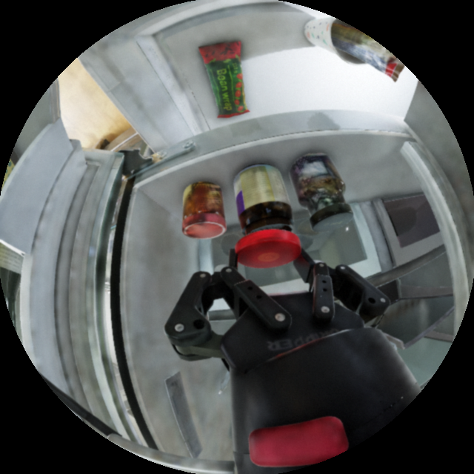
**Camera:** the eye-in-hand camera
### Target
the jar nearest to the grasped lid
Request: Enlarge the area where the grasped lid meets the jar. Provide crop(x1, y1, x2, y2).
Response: crop(200, 160, 310, 270)
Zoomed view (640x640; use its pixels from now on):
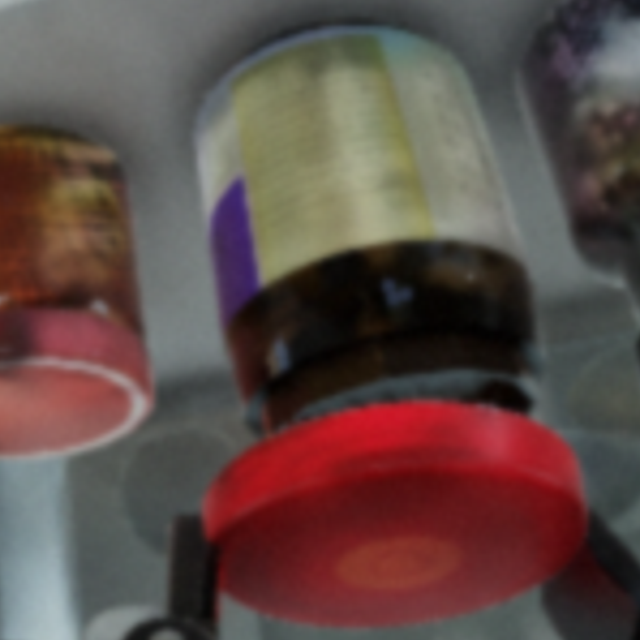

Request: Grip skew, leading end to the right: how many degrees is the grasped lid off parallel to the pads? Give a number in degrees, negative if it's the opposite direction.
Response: 2

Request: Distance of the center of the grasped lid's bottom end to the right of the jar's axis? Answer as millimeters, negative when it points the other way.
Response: -4.5

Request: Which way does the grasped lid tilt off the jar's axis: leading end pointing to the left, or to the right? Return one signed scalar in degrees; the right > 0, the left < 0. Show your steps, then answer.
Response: Leading end at (392, 504)
10 mm back along its center line: (398, 558)
If it were straight, that would be at (403, 561)
The difference has a component of 3.7 px to the left
At about 6.04 px/mm, that's 3.7 / 6.04 = 0.6 mm
Its back end leans asin(0.6 / 10) = 3° that way, so its leading end points to the right
Answer: 3

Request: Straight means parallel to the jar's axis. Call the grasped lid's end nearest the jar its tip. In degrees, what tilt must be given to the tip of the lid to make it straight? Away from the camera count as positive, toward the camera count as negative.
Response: -11°
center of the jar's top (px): (403, 431)
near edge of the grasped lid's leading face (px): (372, 403)
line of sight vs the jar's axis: 70 deg

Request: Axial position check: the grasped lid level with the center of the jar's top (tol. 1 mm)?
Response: no
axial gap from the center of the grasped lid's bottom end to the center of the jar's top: 23.4 mm
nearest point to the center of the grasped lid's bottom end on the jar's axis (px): (424, 540)
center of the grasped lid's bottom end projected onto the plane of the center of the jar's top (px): (368, 379)
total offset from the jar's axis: 30.3 mm
